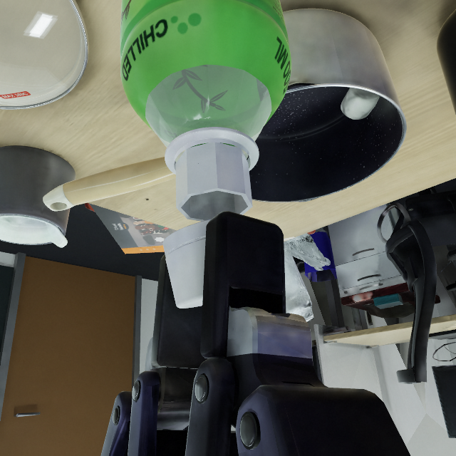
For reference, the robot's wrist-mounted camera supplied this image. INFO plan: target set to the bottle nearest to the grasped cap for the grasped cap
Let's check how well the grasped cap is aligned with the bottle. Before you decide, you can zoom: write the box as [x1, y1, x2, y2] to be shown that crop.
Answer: [100, 140, 280, 320]
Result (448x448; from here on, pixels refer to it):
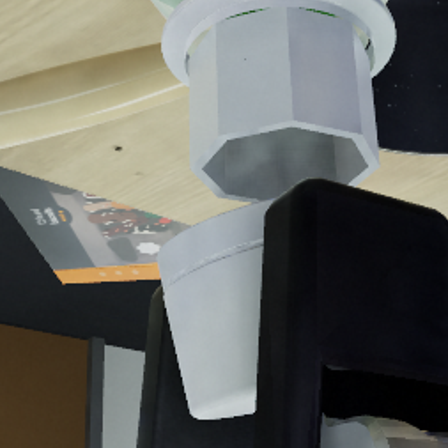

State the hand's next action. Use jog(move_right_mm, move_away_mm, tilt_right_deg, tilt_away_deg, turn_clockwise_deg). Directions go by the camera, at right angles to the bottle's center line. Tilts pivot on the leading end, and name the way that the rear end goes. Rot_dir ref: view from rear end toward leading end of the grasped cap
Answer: jog(2.2, 0.1, -11, -8, 0)
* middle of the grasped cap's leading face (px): (272, 230)
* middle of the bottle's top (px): (285, 168)
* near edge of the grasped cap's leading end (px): (272, 195)
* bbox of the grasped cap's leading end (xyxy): [155, 186, 385, 268]
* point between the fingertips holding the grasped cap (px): (291, 250)
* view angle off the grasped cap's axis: 75°
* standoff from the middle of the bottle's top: 8.9 mm
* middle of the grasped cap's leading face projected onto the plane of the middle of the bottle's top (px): (269, 168)
